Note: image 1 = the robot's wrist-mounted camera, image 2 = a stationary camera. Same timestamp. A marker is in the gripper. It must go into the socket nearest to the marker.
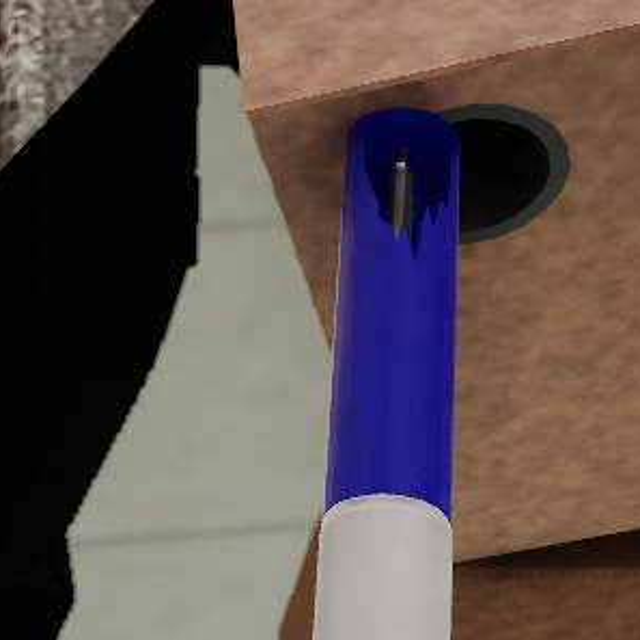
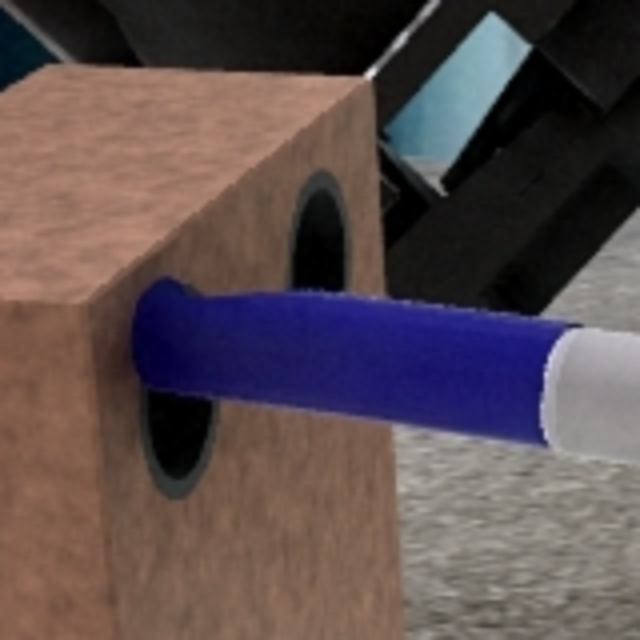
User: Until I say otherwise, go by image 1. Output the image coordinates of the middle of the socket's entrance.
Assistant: (468, 178)

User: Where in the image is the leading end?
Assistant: (402, 143)

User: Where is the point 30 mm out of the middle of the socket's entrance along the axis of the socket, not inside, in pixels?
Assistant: (519, 449)

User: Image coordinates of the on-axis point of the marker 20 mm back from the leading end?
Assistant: (395, 329)

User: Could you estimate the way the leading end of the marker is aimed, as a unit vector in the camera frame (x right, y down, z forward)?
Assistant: [0.05, -0.88, 0.47]

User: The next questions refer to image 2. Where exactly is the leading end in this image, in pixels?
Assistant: (162, 331)

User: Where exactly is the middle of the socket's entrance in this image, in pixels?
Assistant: (181, 393)

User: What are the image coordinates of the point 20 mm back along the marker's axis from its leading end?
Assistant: (369, 358)

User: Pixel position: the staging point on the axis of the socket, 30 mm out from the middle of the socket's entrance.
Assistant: (507, 415)

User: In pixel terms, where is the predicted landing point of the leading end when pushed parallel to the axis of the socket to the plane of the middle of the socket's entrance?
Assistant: (152, 330)

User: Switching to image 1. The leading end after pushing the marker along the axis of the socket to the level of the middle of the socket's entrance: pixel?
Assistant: (401, 135)

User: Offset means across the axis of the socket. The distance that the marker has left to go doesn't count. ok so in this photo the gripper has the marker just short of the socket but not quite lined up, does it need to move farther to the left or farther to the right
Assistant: farther to the right

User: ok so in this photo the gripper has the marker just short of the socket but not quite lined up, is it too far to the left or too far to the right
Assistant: too far to the left

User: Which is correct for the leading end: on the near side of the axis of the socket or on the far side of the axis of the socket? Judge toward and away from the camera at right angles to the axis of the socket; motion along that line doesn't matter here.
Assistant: near side

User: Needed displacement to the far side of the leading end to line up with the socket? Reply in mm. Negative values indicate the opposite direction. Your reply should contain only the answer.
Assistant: 7.3

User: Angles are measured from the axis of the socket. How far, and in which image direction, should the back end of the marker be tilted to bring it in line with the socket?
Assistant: 9.1° to the right

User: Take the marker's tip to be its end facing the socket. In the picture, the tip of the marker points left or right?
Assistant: right

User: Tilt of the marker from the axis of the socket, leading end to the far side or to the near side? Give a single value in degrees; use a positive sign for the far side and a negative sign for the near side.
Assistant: -0.5

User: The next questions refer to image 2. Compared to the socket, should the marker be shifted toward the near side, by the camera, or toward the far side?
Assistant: Toward the far side, 7.4 mm.
